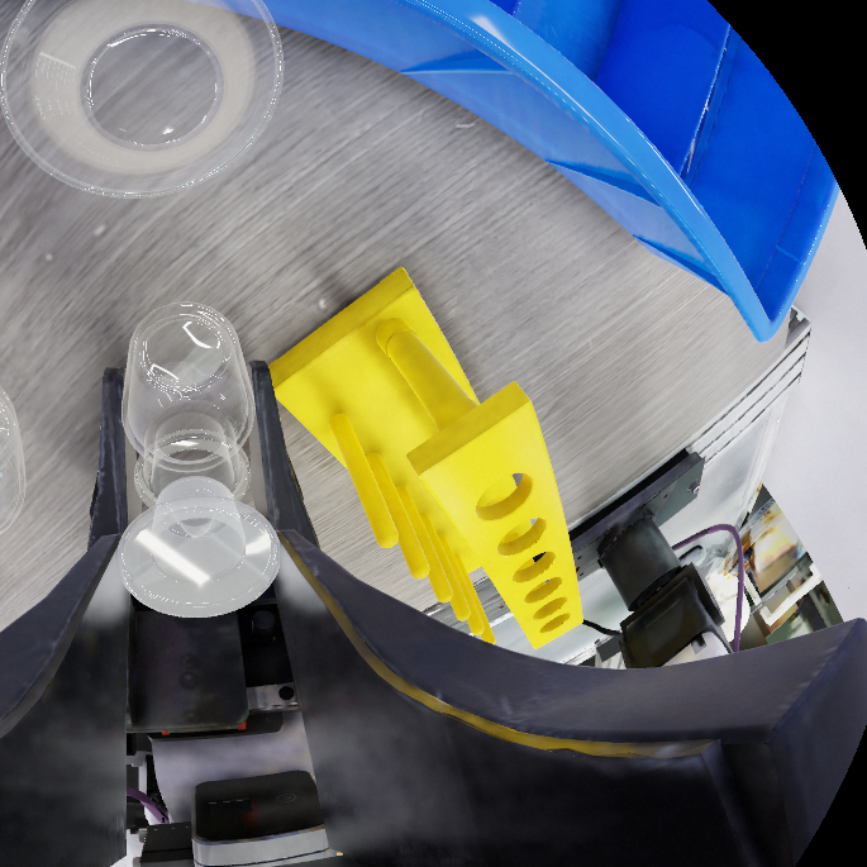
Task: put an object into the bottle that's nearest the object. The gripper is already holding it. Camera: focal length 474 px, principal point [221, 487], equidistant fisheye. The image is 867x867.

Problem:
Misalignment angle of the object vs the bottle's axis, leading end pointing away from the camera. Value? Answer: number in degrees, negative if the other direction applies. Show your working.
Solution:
If it were straight, the object would be seen about 47° from end-on
It's seen about 39° from end-on
Its rear end leans 47 - 39 = 8° toward the camera, so its leading end points away from the camera
Final answer: 8
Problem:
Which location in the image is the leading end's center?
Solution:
[195, 508]
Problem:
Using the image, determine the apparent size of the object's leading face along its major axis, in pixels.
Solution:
80 px
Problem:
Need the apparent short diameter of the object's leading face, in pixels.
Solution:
62 px
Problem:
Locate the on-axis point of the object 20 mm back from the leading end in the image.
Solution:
[199, 561]
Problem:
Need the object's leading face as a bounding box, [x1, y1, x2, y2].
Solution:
[155, 475, 235, 538]
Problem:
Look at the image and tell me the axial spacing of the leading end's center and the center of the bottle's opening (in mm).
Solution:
9.8 mm
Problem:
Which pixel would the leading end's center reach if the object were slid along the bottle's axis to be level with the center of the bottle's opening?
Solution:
[193, 482]
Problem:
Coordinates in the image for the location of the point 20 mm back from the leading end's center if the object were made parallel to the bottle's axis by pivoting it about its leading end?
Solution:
[199, 569]
